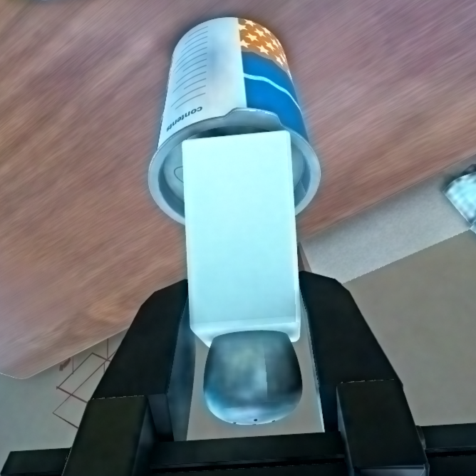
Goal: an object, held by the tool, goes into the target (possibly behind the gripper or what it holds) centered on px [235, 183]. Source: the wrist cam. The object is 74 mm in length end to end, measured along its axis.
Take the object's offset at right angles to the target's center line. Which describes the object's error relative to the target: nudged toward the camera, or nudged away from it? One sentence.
It's nudged toward the camera.
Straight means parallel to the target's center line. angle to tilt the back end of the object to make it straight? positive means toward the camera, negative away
+14°
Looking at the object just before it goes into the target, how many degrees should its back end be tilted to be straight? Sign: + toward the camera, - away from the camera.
+14°
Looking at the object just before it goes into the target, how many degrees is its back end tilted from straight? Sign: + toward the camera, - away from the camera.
-14°
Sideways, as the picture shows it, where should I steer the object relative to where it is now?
Further left
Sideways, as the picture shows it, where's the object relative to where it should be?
Too far right
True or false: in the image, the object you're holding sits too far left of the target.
False
